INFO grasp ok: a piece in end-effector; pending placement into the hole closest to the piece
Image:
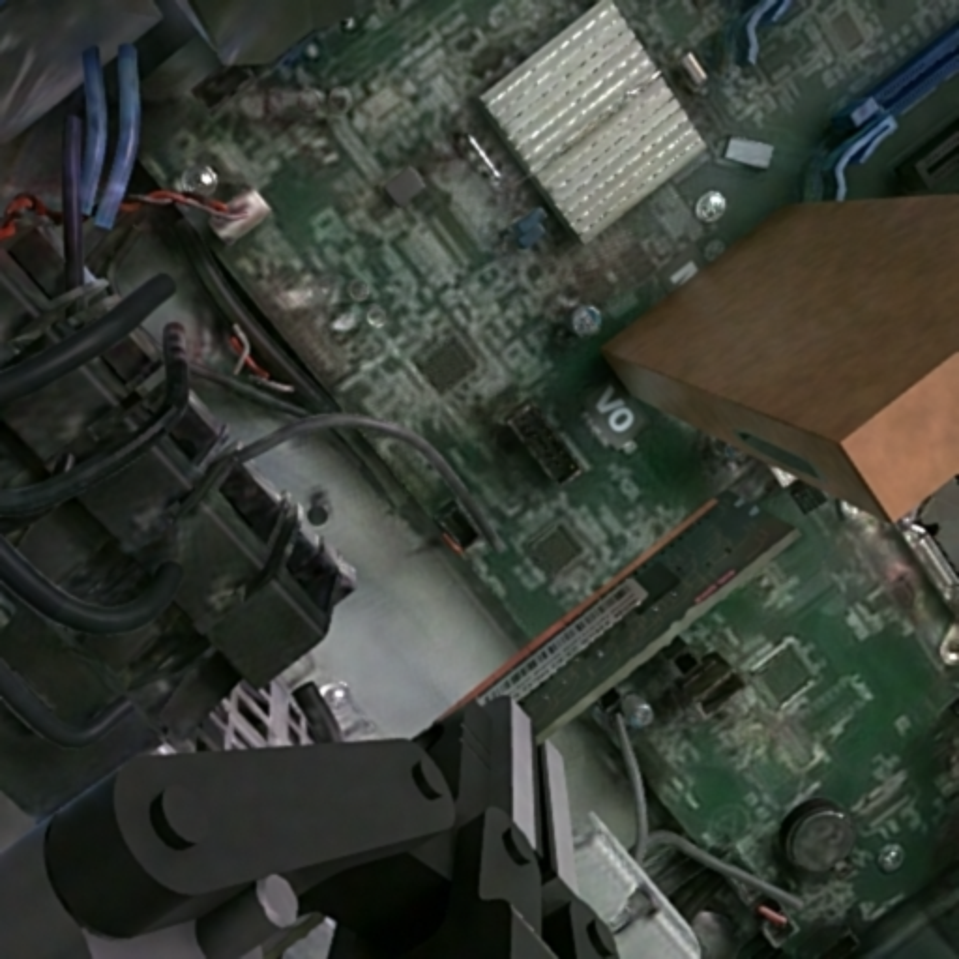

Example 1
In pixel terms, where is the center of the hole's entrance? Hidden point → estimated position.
(774,452)
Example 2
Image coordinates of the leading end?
(760,509)
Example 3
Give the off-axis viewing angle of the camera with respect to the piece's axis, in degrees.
80 degrees
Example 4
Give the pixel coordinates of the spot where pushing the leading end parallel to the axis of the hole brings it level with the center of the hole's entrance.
(800,479)
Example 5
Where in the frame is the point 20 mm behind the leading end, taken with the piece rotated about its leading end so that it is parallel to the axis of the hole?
(670,579)
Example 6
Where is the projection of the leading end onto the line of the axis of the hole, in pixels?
(736,482)
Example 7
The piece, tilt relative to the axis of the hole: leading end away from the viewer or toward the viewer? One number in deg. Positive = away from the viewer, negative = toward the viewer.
0
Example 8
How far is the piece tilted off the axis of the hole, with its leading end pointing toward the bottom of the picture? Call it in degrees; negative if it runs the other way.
-1
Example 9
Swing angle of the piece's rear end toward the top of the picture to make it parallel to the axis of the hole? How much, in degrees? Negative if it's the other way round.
1
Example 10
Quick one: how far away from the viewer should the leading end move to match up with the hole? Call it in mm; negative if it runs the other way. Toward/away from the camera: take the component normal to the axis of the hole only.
2
